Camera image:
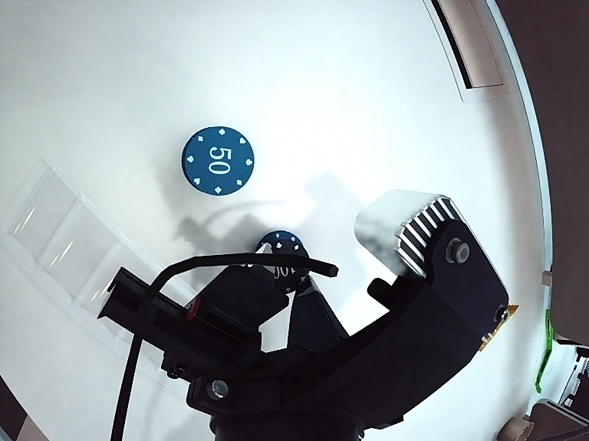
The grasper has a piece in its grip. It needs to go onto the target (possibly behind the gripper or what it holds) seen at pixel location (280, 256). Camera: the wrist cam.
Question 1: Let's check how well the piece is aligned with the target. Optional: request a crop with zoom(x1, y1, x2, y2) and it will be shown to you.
zoom(200, 210, 330, 340)
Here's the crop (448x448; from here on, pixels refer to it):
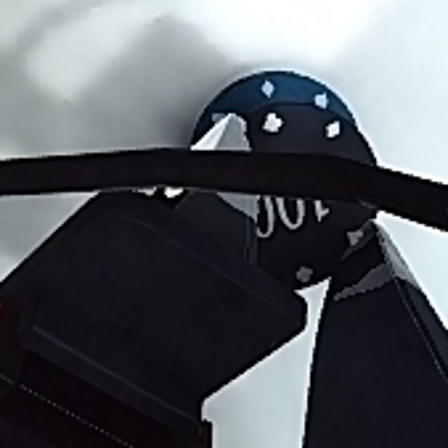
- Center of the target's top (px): (278, 161)
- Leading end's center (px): (284, 196)
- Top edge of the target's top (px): (278, 72)
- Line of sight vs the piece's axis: 26°
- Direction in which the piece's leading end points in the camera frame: [-0.34, -0.16, 0.93]
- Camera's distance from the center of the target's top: 22.2 cm
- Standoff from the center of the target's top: 23.0 mm
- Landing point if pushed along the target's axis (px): (256, 171)

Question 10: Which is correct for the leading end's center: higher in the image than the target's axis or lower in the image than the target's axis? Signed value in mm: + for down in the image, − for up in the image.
2.0

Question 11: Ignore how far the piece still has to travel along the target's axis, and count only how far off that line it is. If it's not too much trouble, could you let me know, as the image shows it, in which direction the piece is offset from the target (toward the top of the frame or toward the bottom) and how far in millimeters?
Toward the bottom of the frame, 2.0 mm

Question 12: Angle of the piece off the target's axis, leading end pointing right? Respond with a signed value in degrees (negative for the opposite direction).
-3

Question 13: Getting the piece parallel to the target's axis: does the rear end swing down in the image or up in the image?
Up
